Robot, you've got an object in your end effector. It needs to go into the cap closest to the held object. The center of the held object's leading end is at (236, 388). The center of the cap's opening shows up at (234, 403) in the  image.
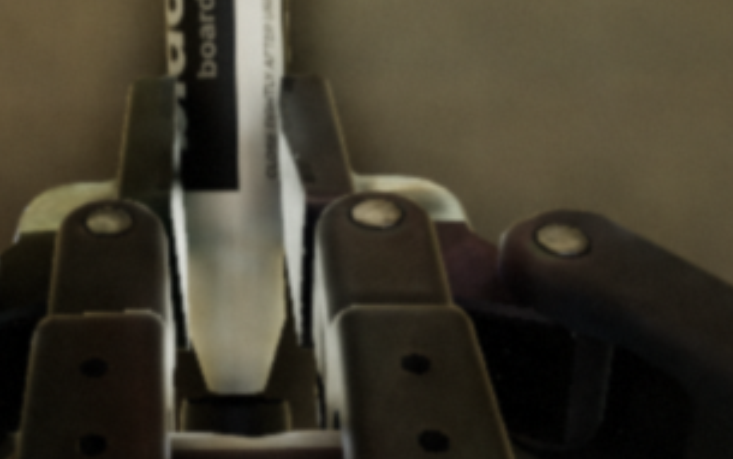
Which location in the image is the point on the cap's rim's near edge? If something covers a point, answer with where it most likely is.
(235, 408)

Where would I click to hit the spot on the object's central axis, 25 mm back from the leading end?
(232, 213)

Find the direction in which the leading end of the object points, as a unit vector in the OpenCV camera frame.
[0.02, 1.00, -0.05]

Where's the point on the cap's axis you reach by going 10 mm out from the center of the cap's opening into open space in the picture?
(233, 331)

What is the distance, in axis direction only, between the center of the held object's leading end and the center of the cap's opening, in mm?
2

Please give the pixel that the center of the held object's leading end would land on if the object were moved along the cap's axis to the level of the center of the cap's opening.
(236, 401)

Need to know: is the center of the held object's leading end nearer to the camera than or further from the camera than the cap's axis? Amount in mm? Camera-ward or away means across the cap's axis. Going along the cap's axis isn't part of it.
Unclear from this view: probably between 4 mm nearer and 12 mm further. A closer look or another angle would help.

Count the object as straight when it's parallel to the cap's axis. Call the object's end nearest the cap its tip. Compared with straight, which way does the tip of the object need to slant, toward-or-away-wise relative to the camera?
Toward the camera

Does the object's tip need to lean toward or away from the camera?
It needs to lean toward the camera.

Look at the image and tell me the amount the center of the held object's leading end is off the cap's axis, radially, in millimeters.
2
